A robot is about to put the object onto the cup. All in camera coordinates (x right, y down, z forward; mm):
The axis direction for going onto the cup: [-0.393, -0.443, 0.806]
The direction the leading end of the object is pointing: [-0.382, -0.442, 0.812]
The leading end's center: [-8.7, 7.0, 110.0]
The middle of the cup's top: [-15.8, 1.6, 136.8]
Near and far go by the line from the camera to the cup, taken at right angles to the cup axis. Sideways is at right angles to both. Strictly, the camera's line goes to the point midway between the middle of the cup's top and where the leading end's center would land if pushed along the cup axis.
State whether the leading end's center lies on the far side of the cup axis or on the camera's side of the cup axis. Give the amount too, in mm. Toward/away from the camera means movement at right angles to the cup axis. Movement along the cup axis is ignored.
Camera's side, 9.0 mm

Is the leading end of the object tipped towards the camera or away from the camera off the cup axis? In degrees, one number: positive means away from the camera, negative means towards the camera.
1

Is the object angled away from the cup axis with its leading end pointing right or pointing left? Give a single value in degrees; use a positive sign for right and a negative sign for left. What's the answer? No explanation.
0
